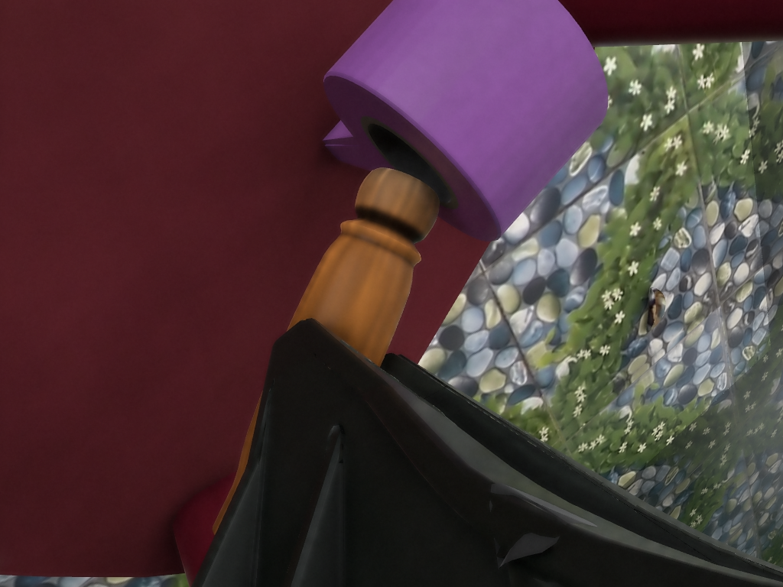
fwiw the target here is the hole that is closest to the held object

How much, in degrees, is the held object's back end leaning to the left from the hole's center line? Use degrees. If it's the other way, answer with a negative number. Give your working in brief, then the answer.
Leading end at (407, 183)
30 mm back along its center line: (352, 306)
If it were straight, that would be at (316, 283)
The difference has a component of 40.6 px to the right
At about 4.58 px/mm, that's 40.6 / 4.58 = 8.9 mm
Its back end leans asin(8.9 / 30) = 17° that way, so its leading end points to the left
Answer: -17

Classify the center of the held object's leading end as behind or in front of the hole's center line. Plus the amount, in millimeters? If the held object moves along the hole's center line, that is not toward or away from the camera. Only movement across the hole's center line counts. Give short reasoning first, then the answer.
Leading end at (407, 183), hole at (409, 164)
Gap along the axis ≈ 2.3 mm
Pushed straight in, it lands at (414, 175)
Its miss has a component of 4.8 px away from the viewer
Scale that way ≈ 1.01 px/mm
Offset = 4.8 / 1.01 = 4.8 mm
Answer: Behind, 4.8 mm

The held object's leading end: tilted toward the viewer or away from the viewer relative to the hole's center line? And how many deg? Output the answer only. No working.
Away, 7°

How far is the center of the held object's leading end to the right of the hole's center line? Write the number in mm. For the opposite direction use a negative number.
+2.4

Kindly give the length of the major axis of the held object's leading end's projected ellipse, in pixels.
77 px

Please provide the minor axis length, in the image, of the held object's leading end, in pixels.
23 px

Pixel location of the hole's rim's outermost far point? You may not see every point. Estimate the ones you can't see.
(401, 173)

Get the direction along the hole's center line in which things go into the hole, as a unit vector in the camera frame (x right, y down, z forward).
[0.67, -0.75, 0.04]

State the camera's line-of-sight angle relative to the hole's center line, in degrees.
77°

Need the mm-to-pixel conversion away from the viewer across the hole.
1.1

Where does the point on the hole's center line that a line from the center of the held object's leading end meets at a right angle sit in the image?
(401, 172)
